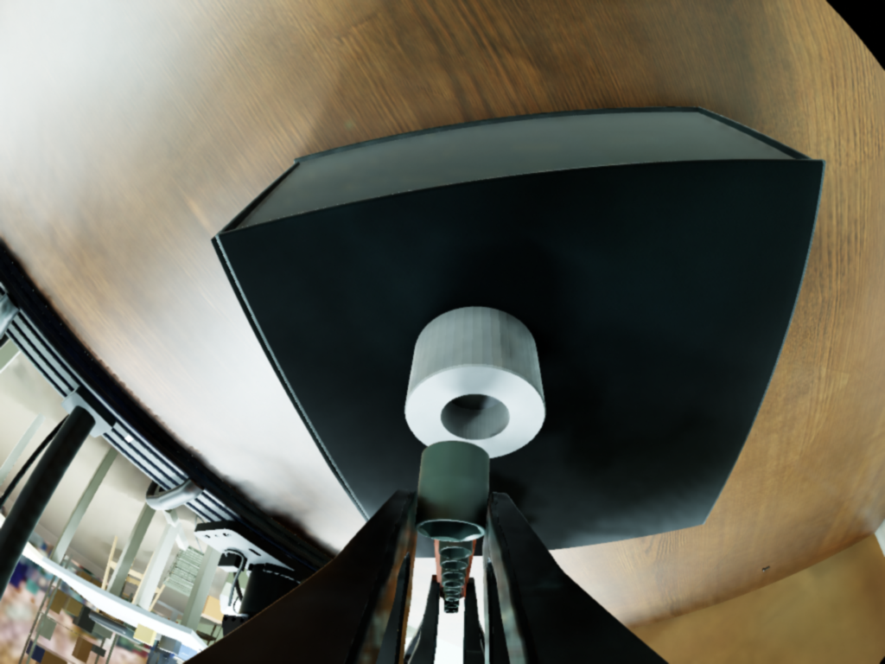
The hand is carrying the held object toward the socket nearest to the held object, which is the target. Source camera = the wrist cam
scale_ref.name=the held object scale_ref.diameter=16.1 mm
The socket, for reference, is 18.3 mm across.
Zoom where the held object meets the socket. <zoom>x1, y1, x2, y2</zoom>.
<zoom>350, 340, 580, 570</zoom>
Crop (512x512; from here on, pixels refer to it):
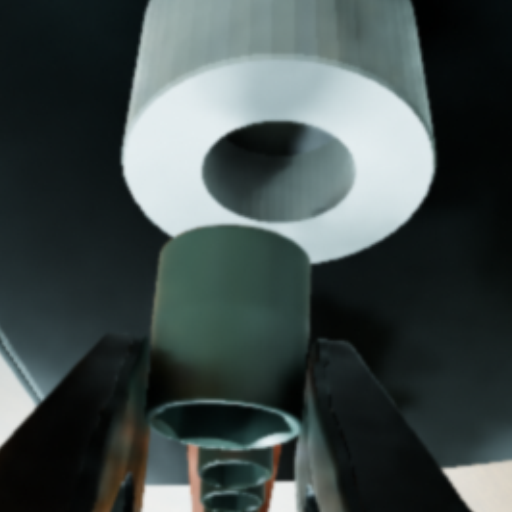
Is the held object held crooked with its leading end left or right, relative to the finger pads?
right
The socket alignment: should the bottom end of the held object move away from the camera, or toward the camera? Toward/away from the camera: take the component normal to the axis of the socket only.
away
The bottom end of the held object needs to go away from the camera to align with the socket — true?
yes
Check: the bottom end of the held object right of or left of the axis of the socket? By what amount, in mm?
left, 4.6 mm
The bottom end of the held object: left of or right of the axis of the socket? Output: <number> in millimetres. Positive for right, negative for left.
-4.6
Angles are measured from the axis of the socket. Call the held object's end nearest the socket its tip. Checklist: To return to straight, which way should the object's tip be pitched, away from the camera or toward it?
The tip should be pitched 9° away from the camera.
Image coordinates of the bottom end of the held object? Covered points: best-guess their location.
[235, 258]
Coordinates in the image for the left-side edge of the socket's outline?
[201, 172]
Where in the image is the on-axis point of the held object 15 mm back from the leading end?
[226, 389]
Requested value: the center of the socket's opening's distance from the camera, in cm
11.7 cm
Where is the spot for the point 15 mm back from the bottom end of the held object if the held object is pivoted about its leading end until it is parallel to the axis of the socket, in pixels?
[229, 379]
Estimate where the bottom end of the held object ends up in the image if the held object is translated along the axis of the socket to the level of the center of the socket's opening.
[240, 159]
